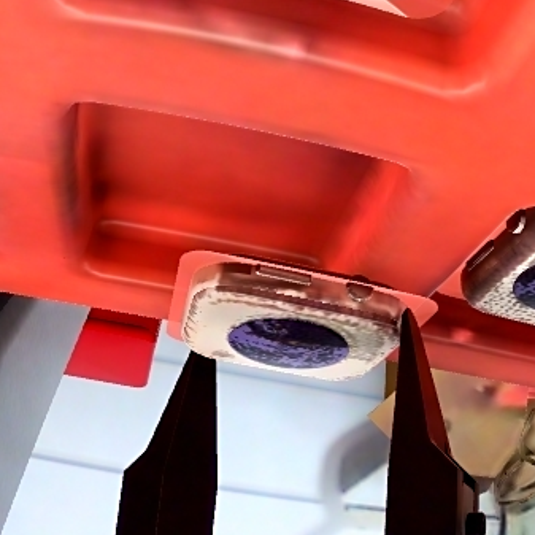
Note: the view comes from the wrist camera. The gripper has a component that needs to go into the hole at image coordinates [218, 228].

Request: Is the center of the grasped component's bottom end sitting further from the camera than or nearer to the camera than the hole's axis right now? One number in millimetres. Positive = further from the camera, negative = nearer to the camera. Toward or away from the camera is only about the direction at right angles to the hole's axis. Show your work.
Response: Leading end at [292, 304], hole at [218, 228]
Gap along the axis ≈ 1.4 mm
Pushed straight in, it lands at [293, 299]
Its miss has a component of 61.1 px further from the camera
Scale that way ≈ 2.37 px/mm
Offset = 61.1 / 2.37 = 25.8 mm
=> 25.8

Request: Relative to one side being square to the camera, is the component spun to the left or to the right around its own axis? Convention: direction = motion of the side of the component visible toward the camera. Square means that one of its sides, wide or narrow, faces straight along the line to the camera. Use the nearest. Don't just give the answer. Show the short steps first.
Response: Across its leading end, its midline runs from [191, 284] to [387, 324]
Square to the camera, that would run from [191, 295] to [394, 315]
So it's rolled about 12° to the right
=> right

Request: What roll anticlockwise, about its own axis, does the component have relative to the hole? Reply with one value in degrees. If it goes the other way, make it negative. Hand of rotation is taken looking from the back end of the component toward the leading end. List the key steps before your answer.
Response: Across its leading end, its midline runs from [191, 284] to [387, 324]
Matched to the hole, that would run from [191, 285] to [388, 323]
So it's rolled about 1° clockwise
=> -1

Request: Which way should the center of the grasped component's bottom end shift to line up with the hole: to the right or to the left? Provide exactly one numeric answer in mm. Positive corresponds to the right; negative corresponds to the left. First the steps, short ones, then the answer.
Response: Leading end at [292, 304], hole at [218, 228]
Gap along the axis ≈ 1.4 mm
Pushed straight in, it lands at [293, 299]
Its miss has a component of 81.0 px to the right
Scale that way ≈ 4.98 px/mm
Offset = 81.0 / 4.98 = 16.3 mm
=> -16.3

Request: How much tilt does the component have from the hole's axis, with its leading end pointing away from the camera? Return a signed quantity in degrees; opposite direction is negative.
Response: 2

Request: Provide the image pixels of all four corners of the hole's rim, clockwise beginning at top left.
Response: [51, 98], [431, 171], [324, 316], [74, 272]

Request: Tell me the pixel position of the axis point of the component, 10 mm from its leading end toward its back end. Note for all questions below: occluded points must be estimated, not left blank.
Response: [288, 346]

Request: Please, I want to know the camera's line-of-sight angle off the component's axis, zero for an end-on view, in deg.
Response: 63

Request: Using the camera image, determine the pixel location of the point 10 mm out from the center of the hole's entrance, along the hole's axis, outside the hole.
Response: [211, 276]

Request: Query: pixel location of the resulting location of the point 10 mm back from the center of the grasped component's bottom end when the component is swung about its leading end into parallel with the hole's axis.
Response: [288, 347]
